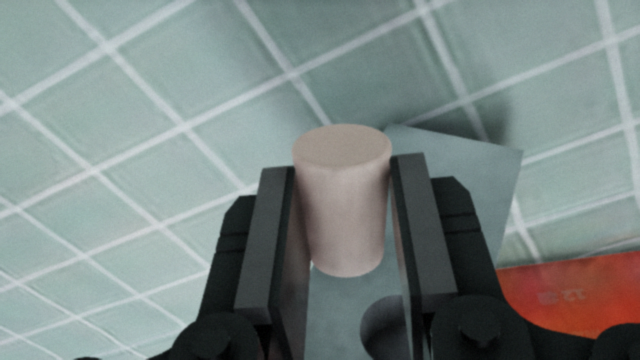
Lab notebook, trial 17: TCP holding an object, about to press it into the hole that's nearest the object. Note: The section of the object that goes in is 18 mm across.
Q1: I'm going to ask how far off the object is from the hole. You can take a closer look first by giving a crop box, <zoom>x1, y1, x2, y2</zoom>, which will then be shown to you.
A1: <zoom>210, 70, 500, 360</zoom>
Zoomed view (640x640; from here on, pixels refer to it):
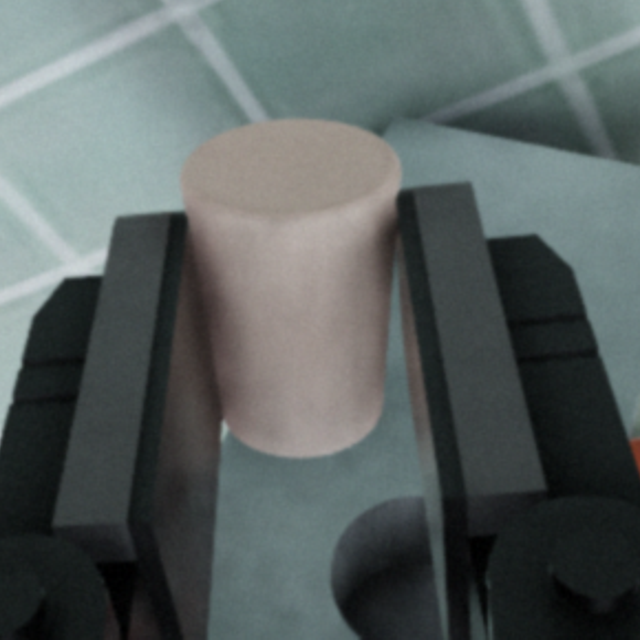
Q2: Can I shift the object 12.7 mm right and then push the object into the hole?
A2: Not yet. Tilt the object's tail end 14° towards the camera, pivoting on its leading end. Then make that move, and slide it straight in.
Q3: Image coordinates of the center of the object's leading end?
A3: [301, 406]
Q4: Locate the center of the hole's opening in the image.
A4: [423, 575]
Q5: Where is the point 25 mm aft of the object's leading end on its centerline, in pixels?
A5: [290, 183]
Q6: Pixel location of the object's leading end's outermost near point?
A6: [297, 461]
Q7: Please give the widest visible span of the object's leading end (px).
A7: 163 px
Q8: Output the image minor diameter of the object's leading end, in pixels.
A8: 103 px
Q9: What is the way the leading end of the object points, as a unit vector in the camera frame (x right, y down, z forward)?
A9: [0.06, 0.86, 0.51]
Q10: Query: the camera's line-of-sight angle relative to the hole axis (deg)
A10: 29°
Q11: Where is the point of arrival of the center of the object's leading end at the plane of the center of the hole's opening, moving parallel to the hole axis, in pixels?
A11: [313, 569]
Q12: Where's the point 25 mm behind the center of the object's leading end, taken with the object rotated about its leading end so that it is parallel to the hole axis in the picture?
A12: [288, 226]
